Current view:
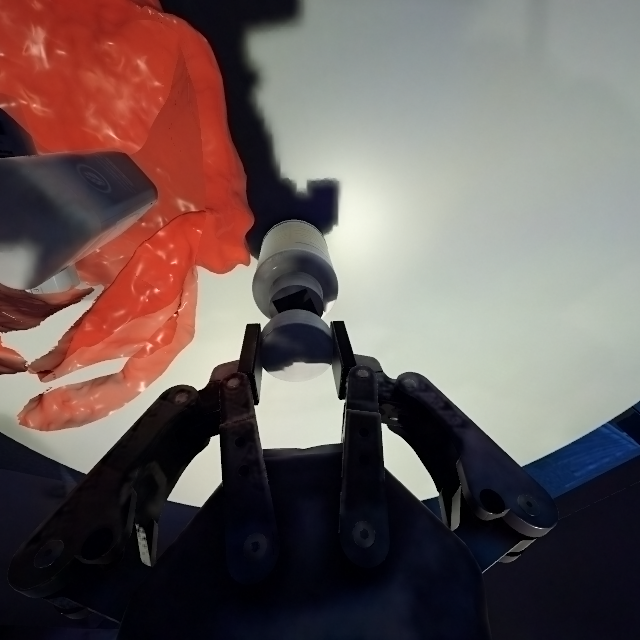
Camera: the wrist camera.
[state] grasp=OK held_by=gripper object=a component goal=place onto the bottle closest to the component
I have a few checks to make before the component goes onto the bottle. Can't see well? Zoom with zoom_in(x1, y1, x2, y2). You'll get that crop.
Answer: zoom_in(240, 280, 360, 400)
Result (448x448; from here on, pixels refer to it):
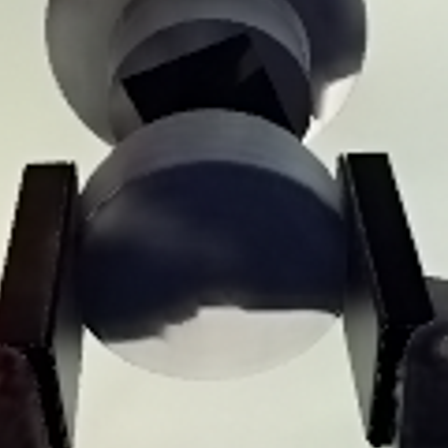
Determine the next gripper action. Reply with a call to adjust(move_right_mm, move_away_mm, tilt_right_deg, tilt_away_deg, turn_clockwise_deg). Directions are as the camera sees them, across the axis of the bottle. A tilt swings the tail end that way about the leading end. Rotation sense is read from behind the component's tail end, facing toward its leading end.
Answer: adjust(0.4, -9.9, 0, 1, 0)
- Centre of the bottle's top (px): (210, 110)
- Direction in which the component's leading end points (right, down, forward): [-0.09, -0.55, 0.83]
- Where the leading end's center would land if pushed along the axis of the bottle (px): (209, 162)
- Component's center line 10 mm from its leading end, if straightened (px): (212, 255)
